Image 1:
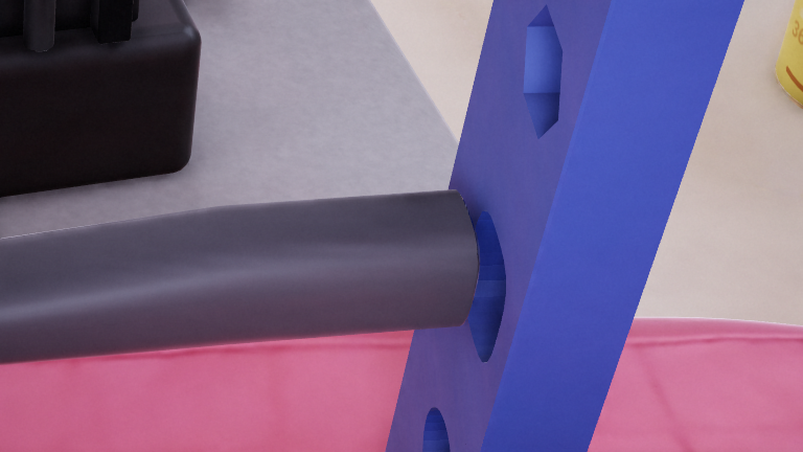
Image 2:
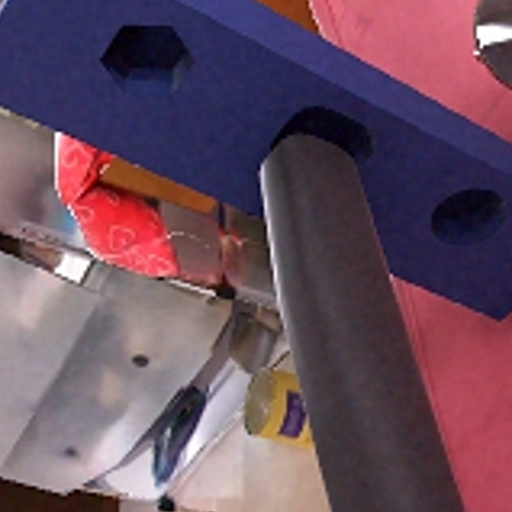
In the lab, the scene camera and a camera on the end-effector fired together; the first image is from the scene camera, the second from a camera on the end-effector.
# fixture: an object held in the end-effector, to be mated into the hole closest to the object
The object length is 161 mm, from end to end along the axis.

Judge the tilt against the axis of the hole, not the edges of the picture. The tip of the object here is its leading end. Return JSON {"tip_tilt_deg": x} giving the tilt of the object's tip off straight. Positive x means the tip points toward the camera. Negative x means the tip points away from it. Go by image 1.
{"tip_tilt_deg": -2.9}

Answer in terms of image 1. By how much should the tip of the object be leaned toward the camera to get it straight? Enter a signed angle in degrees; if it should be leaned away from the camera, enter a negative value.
2.9°

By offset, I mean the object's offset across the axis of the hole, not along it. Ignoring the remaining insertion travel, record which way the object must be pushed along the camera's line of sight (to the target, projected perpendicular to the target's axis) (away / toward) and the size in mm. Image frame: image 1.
Toward, 3.1 mm

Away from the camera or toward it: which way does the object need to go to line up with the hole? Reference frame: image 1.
toward
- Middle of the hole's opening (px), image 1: (484, 287)
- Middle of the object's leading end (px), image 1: (460, 258)
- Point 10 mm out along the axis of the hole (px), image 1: (432, 288)
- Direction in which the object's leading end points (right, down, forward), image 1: [0.96, -0.06, 0.29]
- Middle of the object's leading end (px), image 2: (307, 169)
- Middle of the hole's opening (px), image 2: (323, 146)
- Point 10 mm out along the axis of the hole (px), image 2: (328, 171)
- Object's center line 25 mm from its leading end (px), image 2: (321, 233)
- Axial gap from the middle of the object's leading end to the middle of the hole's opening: 3.6 mm
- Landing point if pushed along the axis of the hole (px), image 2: (306, 160)
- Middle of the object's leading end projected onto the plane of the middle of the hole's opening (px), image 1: (479, 257)
